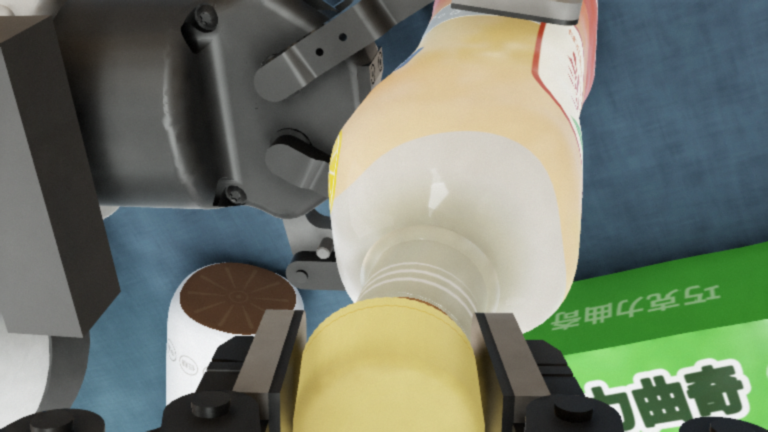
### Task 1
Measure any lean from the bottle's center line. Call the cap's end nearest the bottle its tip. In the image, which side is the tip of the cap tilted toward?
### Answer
Left
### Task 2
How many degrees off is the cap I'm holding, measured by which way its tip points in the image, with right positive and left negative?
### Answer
-11.4°
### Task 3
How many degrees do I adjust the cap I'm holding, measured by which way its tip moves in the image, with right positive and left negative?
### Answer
11.4°
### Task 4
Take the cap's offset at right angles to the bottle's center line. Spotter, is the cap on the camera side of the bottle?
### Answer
Yes
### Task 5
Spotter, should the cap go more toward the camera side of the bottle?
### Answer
No
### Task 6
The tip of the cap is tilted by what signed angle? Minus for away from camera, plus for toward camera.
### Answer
-8.0°
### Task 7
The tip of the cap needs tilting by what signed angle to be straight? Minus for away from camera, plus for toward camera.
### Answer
+8.0°
